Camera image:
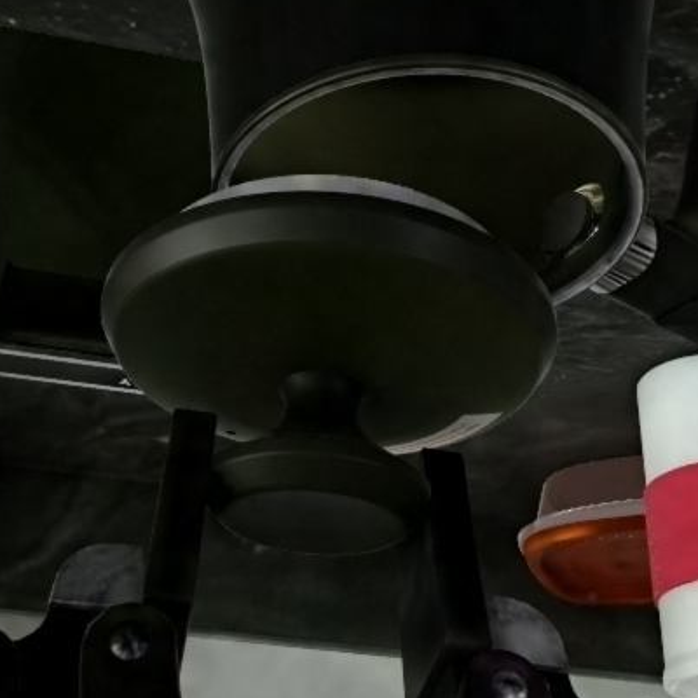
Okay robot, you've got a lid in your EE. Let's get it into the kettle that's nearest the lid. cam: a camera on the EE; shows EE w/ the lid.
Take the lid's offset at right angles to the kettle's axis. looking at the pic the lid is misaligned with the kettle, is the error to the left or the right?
to the left
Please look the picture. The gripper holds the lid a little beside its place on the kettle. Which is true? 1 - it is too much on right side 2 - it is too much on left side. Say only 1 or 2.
2
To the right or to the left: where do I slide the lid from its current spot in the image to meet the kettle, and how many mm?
To the right, 17.7 mm
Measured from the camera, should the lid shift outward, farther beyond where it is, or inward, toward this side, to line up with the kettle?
Inward
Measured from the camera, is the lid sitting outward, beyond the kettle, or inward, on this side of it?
Outward
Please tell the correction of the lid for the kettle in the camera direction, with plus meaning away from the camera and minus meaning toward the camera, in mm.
-6.9 mm
